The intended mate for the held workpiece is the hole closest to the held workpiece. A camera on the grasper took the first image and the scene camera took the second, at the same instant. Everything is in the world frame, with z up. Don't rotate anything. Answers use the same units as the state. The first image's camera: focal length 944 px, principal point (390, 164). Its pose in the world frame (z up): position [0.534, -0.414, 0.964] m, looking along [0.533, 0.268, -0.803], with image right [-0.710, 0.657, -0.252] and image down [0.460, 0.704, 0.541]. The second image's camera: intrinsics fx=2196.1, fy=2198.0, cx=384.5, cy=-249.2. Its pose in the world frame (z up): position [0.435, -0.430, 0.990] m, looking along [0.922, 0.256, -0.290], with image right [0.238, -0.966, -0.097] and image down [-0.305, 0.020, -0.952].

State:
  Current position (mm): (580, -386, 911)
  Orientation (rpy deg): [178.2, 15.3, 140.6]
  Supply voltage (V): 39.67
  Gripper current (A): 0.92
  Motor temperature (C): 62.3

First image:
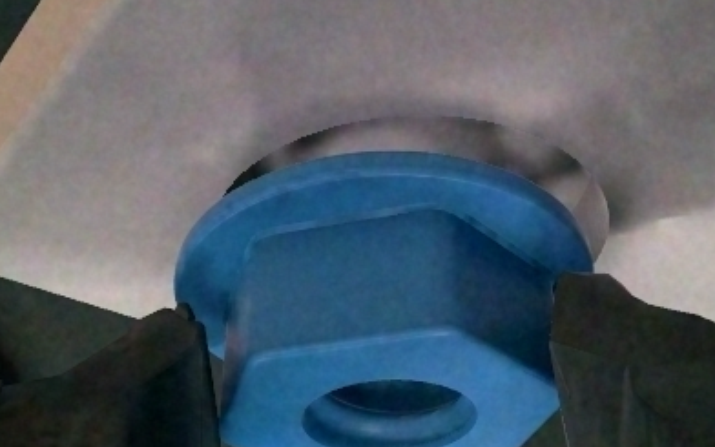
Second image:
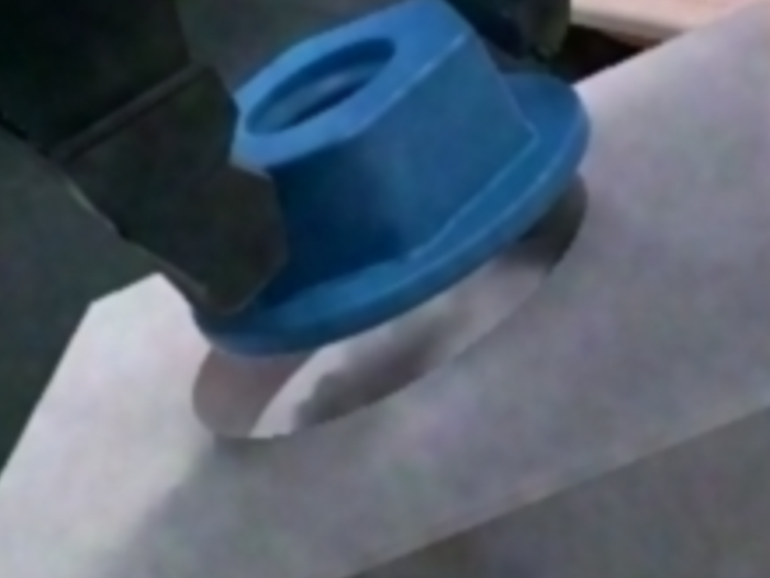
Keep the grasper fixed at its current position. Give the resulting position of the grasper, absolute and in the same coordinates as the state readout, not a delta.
(580, -386, 911)
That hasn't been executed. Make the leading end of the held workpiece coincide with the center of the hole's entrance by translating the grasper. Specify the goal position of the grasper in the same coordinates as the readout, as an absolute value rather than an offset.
(580, -385, 905)
